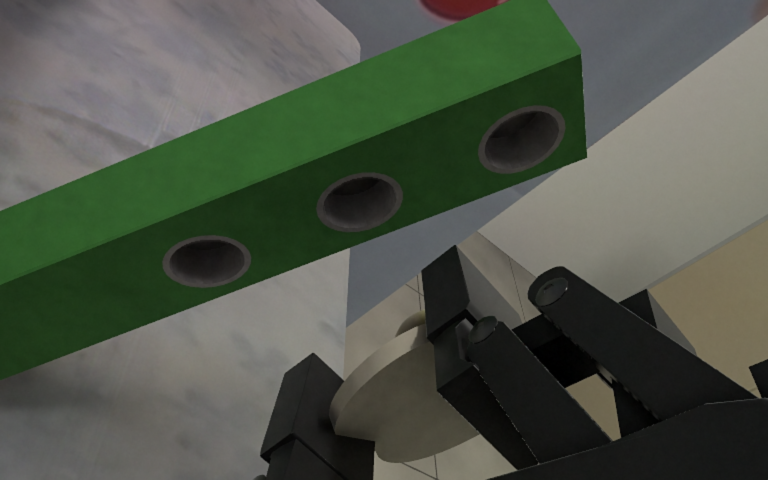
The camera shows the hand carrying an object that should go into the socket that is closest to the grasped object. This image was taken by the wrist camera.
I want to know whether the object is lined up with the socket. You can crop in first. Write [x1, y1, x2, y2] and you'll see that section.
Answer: [240, 110, 520, 390]
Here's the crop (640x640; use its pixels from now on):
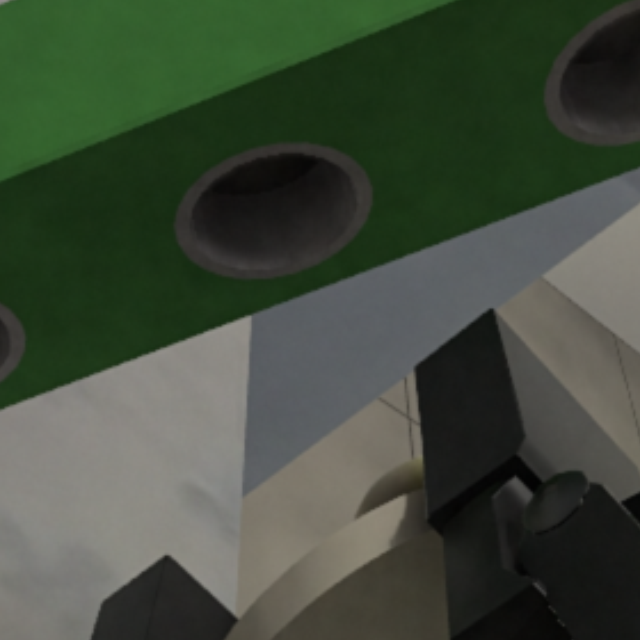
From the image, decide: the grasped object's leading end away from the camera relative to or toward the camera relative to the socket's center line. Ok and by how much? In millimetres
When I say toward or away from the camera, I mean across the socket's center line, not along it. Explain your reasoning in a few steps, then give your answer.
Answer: Leading end at (411, 480), socket at (274, 214)
Gap along the axis ≈ 25.3 mm
Pushed straight in, it lands at (340, 246)
Its miss has a component of 48.7 px away from the camera
Scale that way ≈ 7.07 px/mm
Offset = 48.7 / 7.07 = 6.9 mm
Answer: Away, 6.9 mm
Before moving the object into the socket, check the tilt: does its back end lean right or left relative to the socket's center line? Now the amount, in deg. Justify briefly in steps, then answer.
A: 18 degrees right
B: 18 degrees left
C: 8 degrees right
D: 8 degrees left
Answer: Leading end at (411, 480)
10 mm back along its center line: (462, 583)
If it were straight, that would be at (444, 590)
The difference has a component of 18.6 px right
At about 12.97 px/mm, that's 18.6 / 12.97 = 1.4 mm
Its back end leans asin(1.4 / 10) = 8° that way, so its leading end points left
Answer: C
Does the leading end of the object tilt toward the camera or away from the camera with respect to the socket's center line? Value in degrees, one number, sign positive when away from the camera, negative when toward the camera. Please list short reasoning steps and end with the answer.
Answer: Leading end at (411, 480)
10 mm back along its center line: (462, 583)
If it were straight, that would be at (444, 590)
The difference has a component of 0.2 px toward the camera
At about 5.47 px/mm, that's 0.2 / 5.47 = 0.0 mm
Its back end leans asin(0.0 / 10) = 0° that way
Answer: 0
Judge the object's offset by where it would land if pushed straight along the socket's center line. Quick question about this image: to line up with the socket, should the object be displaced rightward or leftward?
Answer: It should be displaced leftward.
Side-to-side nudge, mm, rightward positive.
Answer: -4.9 mm
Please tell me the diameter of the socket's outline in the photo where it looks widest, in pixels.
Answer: 172 px
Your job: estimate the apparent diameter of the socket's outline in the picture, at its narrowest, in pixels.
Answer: 111 px
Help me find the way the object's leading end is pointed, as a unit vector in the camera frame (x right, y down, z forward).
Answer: [-0.36, -0.72, 0.59]
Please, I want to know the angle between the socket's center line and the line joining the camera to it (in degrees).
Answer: 50 degrees
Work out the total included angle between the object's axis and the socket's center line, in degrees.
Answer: 8 degrees
